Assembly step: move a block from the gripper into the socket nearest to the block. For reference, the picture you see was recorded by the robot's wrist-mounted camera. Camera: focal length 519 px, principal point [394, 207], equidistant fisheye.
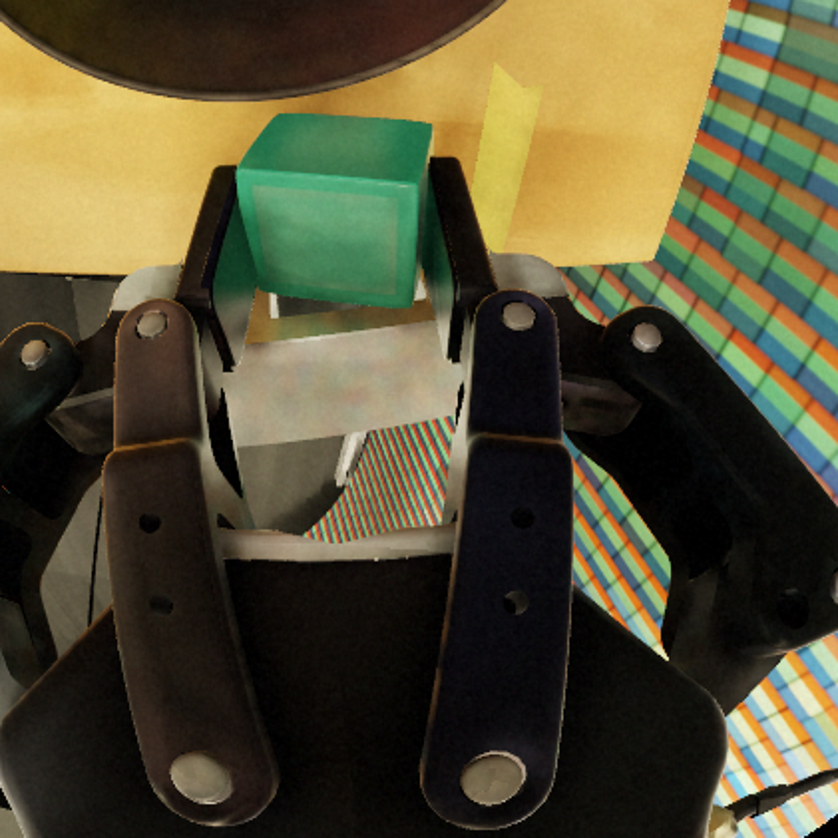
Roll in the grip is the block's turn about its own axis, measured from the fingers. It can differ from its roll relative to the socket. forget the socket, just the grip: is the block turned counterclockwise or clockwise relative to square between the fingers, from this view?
clockwise
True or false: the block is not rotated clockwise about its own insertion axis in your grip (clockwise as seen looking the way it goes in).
False
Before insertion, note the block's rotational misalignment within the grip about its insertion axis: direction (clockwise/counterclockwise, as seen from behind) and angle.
Clockwise, 10.1°
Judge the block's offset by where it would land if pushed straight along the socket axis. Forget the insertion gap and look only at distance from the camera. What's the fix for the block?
Move it away from the camera.
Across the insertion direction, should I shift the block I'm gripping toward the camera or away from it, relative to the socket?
I should shift it away from the camera.
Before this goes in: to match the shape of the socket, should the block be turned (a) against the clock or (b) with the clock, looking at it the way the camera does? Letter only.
a
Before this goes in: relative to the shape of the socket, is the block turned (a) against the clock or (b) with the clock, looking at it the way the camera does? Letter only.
b
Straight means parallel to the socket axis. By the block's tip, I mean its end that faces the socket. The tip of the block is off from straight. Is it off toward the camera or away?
away
